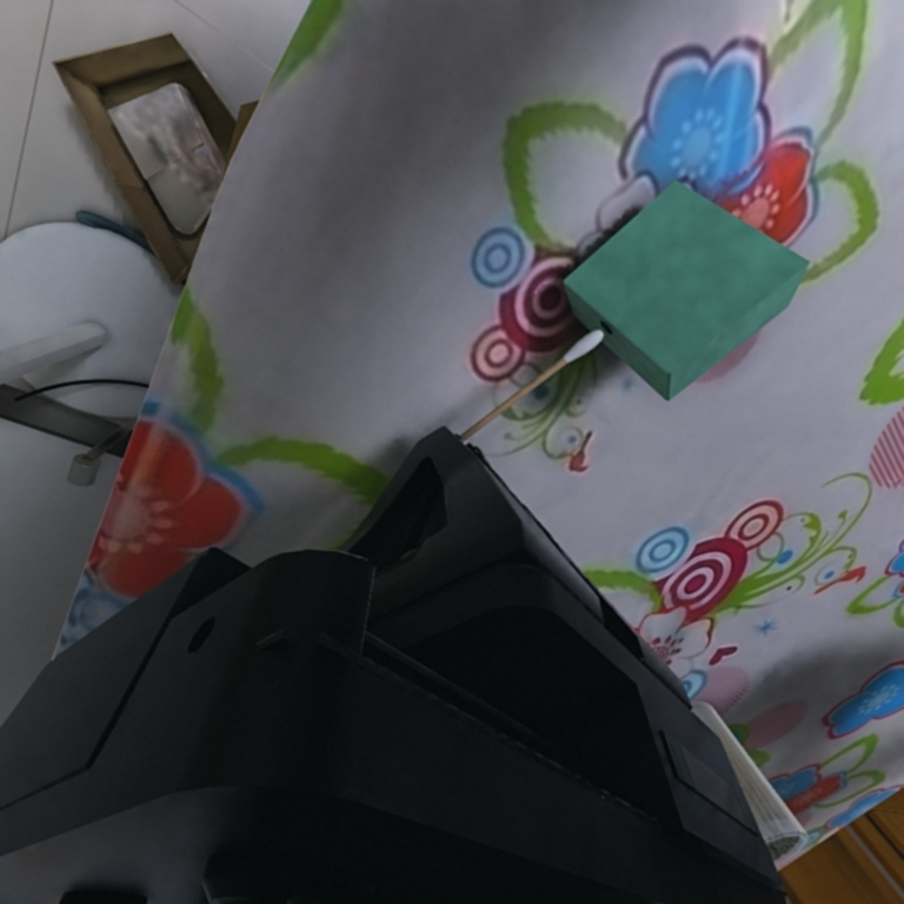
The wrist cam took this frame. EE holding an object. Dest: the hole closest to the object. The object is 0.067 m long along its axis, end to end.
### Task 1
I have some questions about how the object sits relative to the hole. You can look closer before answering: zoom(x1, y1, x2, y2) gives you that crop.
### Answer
zoom(500, 280, 660, 440)
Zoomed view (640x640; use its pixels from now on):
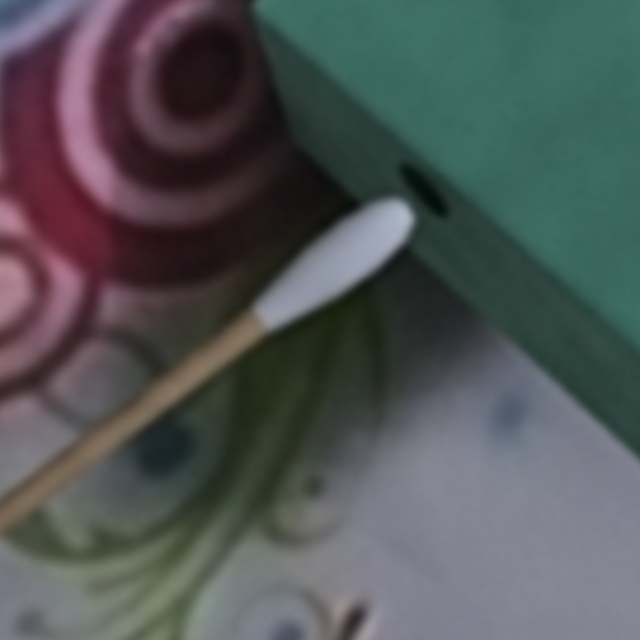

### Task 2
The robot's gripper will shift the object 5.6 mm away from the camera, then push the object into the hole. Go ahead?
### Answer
Not yet. Swing the object's tail end 3° down in the image and 4° toward the camera, pivoting on its leading end. Then make that move, and guide it straight in.

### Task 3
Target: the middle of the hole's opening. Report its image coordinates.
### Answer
(423, 189)

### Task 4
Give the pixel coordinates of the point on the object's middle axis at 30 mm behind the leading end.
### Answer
(48, 478)

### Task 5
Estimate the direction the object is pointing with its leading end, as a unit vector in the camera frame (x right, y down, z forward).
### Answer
[0.78, -0.58, -0.24]

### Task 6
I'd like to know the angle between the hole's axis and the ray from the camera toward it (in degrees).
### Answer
76°

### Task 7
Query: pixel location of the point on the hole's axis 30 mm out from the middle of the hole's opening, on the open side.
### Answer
(91, 471)

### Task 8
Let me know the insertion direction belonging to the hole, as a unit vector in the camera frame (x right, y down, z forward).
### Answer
[0.75, -0.64, -0.17]

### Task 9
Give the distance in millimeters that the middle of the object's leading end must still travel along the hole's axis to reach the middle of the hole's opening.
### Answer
2.8 mm

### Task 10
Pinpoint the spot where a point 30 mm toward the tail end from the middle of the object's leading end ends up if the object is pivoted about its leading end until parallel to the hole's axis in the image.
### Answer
(63, 499)

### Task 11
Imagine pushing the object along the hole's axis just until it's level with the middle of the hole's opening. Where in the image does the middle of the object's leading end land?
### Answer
(443, 177)

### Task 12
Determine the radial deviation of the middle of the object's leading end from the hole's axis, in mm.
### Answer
5.6 mm
